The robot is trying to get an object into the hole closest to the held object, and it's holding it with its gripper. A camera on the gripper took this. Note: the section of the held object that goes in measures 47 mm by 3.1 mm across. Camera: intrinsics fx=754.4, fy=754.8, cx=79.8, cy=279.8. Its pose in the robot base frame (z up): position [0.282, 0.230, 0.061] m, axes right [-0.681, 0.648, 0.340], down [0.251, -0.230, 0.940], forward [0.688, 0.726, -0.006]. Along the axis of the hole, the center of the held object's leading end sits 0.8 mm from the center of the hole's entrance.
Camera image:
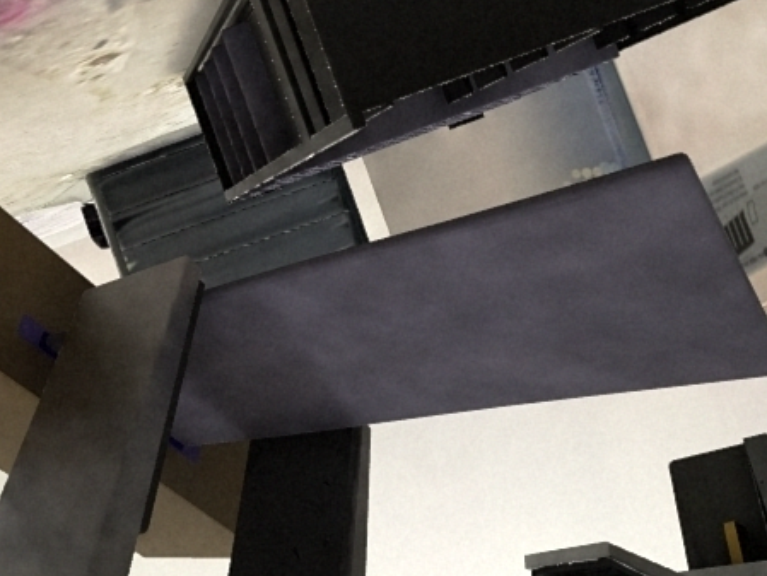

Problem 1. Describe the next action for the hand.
It's lined up and straight, so push it straight in.
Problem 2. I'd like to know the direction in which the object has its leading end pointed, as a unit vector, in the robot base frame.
[1.00, 0.01, 0.00]
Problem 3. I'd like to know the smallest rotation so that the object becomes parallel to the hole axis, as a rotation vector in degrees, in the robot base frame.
[0, 0, -1]
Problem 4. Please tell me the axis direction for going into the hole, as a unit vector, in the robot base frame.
[1.00, 0.00, 0.00]
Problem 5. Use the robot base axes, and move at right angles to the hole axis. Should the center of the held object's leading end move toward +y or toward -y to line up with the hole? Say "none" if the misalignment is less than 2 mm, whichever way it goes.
none
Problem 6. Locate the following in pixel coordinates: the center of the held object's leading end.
(120, 394)
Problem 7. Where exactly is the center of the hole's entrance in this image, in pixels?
(117, 395)
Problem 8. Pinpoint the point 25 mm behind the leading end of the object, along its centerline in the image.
(210, 376)
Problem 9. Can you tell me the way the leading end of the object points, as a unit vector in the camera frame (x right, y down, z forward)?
[-0.68, 0.24, 0.70]
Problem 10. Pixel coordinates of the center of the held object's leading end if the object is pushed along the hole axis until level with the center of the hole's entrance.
(117, 395)
